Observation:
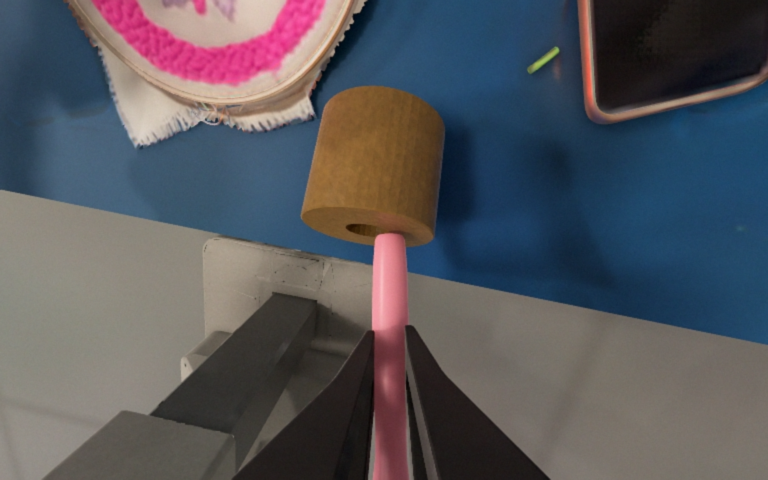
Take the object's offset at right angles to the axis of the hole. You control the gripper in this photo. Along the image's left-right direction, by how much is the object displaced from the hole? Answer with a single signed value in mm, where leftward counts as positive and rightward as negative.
-9.2 mm
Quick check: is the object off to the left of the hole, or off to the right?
It's off to the right.
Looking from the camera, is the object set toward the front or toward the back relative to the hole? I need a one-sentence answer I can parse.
It is set toward the front.
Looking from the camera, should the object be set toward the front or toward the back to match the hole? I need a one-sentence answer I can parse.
It should be set toward the back.
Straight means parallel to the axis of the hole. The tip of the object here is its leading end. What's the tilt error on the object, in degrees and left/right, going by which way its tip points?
8° left
